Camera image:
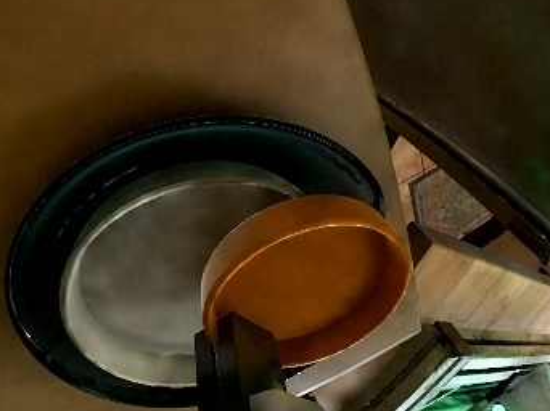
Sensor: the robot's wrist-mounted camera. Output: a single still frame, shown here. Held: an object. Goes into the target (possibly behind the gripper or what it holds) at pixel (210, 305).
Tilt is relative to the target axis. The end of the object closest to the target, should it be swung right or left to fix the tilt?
It should be swung left.

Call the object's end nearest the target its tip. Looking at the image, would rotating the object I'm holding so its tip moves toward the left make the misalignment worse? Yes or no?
No

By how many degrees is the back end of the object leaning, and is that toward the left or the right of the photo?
4°, toward the left.

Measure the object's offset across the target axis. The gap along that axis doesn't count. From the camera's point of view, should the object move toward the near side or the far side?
Toward the far side.

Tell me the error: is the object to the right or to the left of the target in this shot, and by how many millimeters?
To the right, 28.7 millimeters

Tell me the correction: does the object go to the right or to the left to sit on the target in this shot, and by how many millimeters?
To the left, 28.7 millimeters
